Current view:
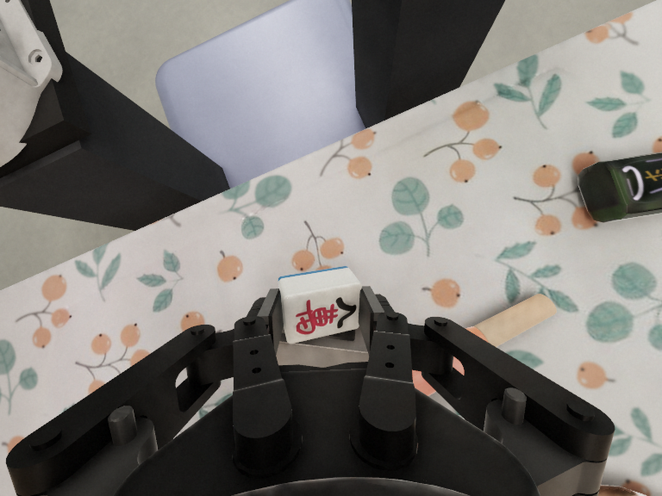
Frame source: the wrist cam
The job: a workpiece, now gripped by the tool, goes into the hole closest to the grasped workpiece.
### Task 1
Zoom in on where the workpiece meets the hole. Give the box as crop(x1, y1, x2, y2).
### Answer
crop(260, 230, 400, 370)
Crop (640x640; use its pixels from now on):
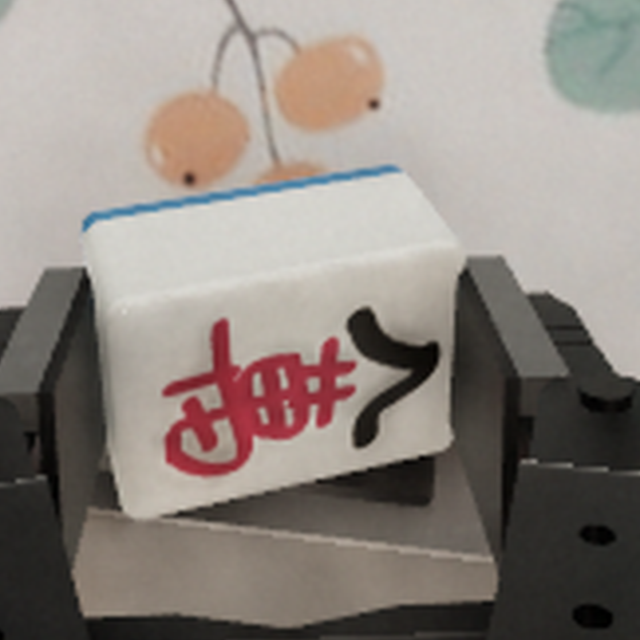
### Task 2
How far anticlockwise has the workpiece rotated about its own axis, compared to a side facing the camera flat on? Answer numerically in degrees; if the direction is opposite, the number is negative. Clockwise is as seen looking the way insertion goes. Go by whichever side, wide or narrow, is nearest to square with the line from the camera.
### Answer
+14.9
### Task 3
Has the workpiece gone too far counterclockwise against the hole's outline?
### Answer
Yes
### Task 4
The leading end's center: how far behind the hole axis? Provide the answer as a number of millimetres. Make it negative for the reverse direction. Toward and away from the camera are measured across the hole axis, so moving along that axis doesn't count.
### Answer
-2.7
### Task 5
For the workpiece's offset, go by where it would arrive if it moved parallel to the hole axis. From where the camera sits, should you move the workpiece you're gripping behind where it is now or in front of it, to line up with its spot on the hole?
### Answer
Behind
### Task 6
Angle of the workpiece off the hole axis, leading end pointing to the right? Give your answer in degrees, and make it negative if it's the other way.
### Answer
+1.3
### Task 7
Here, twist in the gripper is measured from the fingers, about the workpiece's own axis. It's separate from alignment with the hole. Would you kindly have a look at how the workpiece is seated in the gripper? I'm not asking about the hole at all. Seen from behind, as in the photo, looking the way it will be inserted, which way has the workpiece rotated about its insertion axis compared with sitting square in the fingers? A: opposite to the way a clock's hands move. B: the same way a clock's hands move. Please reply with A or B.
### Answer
A
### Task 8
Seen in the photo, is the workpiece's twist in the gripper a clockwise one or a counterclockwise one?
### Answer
It's a counterclockwise twist.
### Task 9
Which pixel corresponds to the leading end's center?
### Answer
(274, 433)
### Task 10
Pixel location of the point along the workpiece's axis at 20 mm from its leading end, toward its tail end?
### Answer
(271, 309)
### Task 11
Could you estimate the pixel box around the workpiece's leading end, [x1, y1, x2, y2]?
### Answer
[99, 353, 455, 529]
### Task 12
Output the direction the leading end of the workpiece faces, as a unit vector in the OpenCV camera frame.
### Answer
[0.00, 0.90, 0.43]
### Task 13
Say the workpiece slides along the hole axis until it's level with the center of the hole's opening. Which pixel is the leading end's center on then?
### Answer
(274, 441)
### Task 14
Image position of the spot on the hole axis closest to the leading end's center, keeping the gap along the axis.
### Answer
(271, 420)
